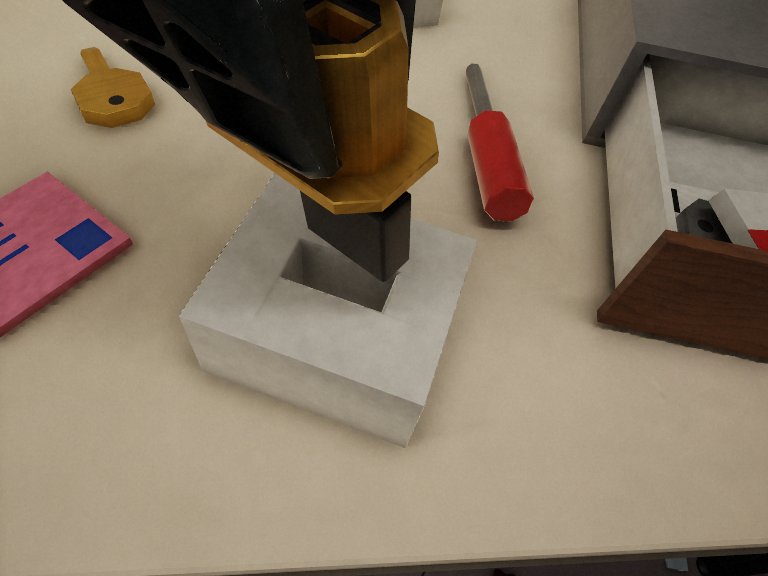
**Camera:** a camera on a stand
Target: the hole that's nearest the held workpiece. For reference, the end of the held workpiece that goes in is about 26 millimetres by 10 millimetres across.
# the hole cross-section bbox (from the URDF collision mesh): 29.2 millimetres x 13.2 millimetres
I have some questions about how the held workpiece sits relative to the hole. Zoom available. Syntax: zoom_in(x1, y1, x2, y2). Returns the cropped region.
zoom_in(130, 20, 590, 480)
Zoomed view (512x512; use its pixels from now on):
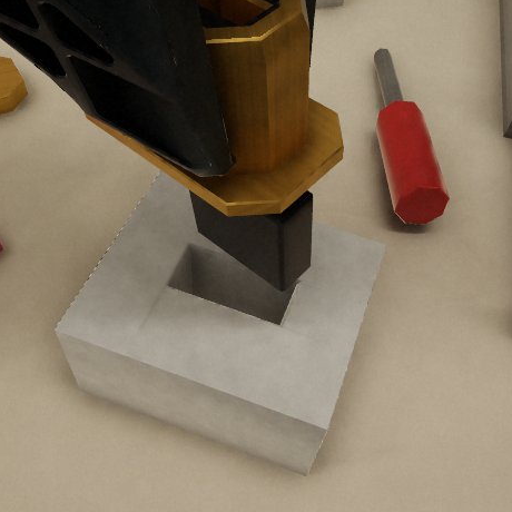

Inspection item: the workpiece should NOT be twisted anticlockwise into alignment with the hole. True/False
False

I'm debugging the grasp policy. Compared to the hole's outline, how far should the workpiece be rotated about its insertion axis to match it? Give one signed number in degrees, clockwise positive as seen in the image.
-22°

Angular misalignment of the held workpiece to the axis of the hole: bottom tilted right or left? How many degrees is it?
7° right

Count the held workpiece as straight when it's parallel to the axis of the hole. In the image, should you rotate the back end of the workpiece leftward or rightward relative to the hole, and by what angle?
Rightward, 7°

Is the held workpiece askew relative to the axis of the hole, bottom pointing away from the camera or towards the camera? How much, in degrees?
1° away

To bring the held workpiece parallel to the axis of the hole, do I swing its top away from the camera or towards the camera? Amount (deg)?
1° away

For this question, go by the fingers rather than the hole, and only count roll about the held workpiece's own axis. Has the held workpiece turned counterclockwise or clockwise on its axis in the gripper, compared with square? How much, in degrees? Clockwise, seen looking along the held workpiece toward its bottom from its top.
14° clockwise

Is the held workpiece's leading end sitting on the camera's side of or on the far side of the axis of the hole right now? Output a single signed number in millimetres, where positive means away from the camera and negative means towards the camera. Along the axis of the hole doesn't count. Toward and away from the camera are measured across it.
-3.6

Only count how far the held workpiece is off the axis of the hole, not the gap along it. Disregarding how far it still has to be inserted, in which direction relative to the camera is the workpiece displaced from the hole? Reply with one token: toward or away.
toward
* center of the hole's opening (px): (233, 283)
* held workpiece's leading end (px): (253, 248)
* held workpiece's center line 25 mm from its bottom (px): (245, 165)
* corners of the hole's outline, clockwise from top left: (189, 244), (299, 281), (281, 325), (166, 285)
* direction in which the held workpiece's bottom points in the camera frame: [0.02, 0.54, 0.84]
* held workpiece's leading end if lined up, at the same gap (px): (236, 234)
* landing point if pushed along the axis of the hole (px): (248, 296)
